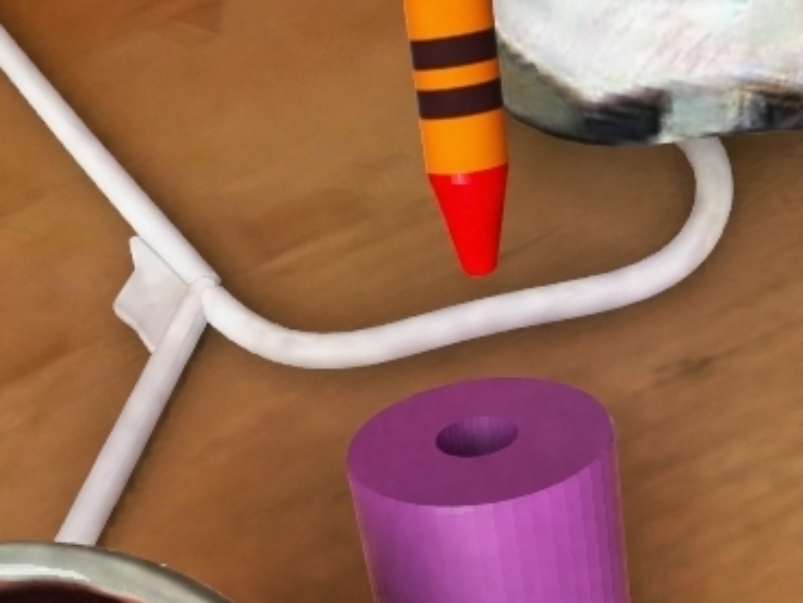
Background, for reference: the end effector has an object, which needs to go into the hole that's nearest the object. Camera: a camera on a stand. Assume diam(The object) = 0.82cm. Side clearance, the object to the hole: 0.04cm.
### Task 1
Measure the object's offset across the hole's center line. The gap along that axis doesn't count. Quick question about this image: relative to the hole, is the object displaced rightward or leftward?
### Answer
It's displaced rightward.

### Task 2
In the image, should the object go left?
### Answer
Yes

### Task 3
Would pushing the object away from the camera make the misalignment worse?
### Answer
Yes

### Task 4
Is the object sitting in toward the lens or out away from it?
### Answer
out

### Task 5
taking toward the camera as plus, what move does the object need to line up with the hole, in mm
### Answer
+1 mm

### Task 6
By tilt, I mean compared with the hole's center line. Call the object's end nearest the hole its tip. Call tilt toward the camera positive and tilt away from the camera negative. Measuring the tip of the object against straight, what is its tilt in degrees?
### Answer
+5°

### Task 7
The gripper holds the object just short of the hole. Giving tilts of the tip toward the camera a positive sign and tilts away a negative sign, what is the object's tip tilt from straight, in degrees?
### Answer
+5°

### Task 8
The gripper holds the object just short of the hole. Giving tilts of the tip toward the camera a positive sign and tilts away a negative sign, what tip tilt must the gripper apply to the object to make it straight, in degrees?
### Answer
-5°
